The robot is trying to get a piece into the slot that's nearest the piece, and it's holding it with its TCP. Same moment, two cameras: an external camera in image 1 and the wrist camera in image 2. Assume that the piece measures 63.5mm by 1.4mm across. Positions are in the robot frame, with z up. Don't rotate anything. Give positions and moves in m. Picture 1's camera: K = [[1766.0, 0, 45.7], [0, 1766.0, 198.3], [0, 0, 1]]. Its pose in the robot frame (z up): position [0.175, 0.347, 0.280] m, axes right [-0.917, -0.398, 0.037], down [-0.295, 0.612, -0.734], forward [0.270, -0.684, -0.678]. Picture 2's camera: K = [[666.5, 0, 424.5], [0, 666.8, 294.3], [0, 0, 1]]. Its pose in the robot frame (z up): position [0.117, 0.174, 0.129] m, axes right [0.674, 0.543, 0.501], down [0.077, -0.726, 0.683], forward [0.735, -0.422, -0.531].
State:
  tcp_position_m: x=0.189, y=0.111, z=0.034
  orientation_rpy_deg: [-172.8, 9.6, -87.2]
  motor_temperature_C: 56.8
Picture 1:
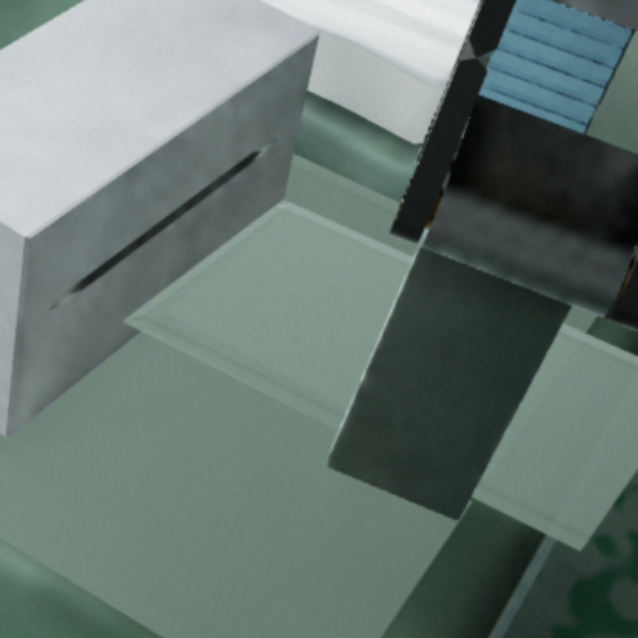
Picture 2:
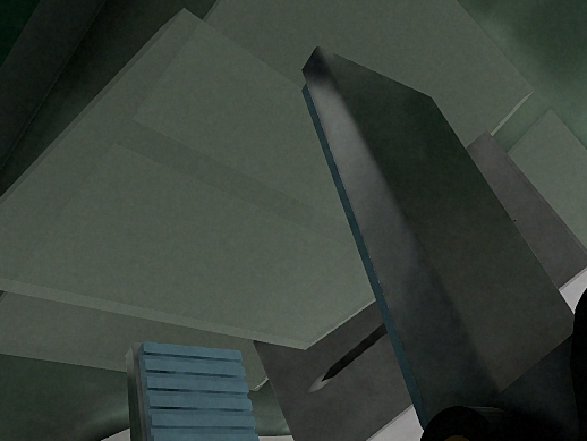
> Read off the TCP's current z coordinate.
0.034 m
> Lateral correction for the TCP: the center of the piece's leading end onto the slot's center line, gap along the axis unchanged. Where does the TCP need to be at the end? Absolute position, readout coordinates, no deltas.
x=0.188, y=0.107, z=0.034
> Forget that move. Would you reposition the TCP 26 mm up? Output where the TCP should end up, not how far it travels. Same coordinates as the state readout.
x=0.189, y=0.111, z=0.060
